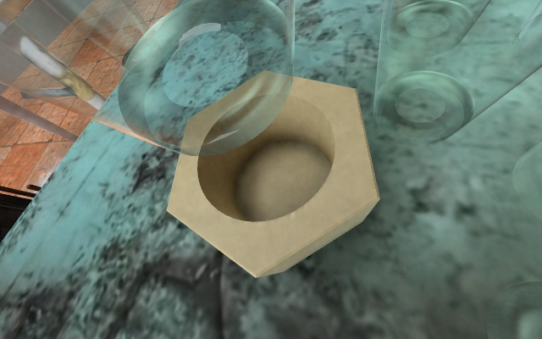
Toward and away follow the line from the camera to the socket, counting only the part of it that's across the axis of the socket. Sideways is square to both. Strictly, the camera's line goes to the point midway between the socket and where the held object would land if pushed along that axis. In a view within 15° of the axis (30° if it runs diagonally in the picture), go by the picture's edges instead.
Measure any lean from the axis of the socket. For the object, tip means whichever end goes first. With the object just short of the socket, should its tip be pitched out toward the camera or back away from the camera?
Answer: Out toward the camera
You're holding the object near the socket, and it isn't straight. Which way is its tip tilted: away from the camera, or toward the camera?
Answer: away
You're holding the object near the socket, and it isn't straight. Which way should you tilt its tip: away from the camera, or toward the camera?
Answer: toward
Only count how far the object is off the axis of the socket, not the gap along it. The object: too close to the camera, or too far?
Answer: Too far
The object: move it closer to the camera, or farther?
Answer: Closer
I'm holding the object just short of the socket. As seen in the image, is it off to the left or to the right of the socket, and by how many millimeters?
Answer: To the left, 0.8 mm
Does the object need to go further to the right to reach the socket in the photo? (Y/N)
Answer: Y
